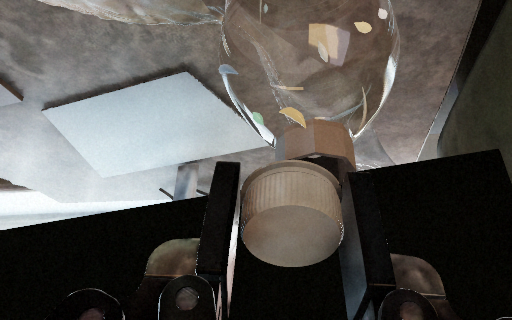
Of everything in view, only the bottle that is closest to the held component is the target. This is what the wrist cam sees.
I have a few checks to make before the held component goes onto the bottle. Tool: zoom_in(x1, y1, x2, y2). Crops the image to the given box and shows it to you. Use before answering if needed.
zoom_in(160, 70, 410, 320)
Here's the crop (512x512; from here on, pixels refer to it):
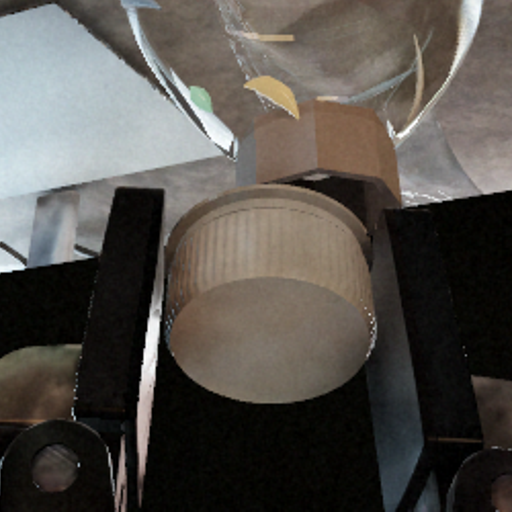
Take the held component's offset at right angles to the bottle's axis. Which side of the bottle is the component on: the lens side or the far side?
the far side
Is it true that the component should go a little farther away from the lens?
No
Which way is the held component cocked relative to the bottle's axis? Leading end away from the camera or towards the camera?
away
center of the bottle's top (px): (318, 211)
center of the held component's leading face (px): (268, 260)
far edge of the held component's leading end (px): (273, 327)
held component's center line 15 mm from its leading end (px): (269, 341)
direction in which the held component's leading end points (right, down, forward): [0.05, -0.65, 0.75]
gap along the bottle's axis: 7.1 mm
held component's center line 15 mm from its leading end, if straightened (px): (271, 358)
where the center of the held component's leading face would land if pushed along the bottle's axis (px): (266, 218)
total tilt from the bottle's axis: 18.5 degrees
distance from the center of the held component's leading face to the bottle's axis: 8.0 mm
